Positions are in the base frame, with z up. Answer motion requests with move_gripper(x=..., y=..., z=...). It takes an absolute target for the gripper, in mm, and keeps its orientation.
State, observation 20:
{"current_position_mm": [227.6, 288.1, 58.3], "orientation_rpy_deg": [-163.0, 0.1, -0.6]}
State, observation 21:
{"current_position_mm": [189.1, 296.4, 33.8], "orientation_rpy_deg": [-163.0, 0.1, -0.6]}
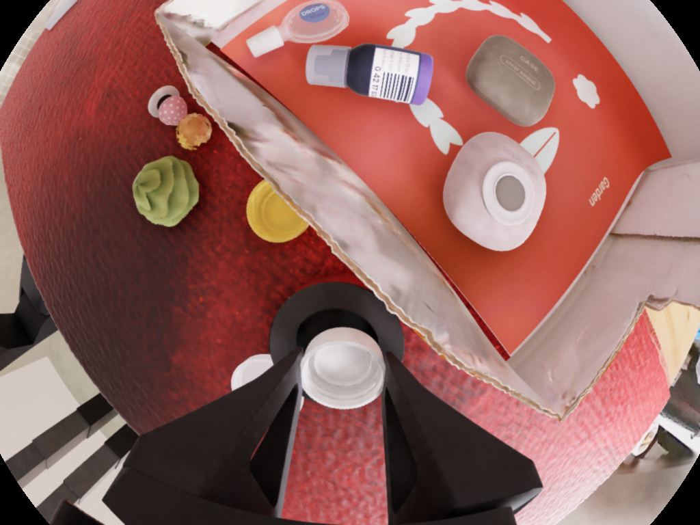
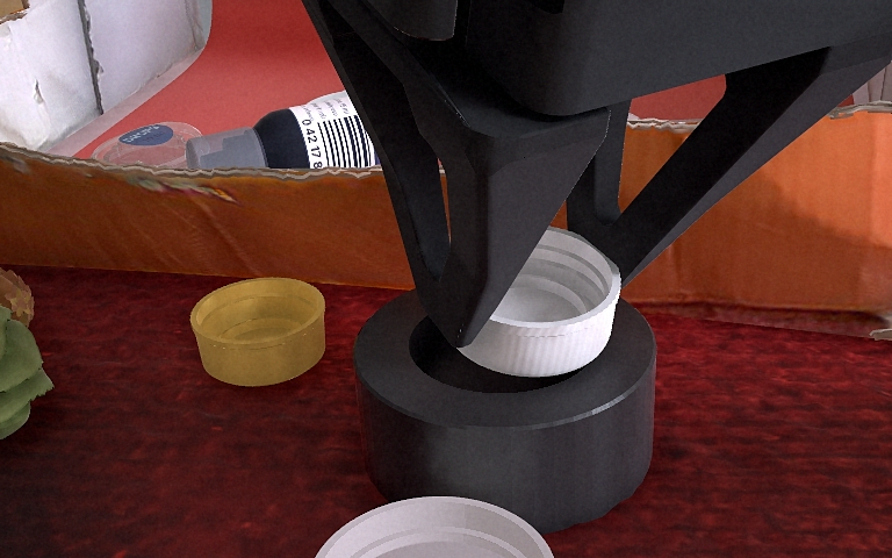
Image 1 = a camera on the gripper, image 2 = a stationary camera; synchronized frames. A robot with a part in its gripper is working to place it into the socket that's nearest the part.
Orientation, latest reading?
[-163.0, 0.1, -0.6]

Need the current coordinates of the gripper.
[189.1, 296.4, 33.8]

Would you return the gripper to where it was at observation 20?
move_gripper(x=227.6, y=288.1, z=58.3)
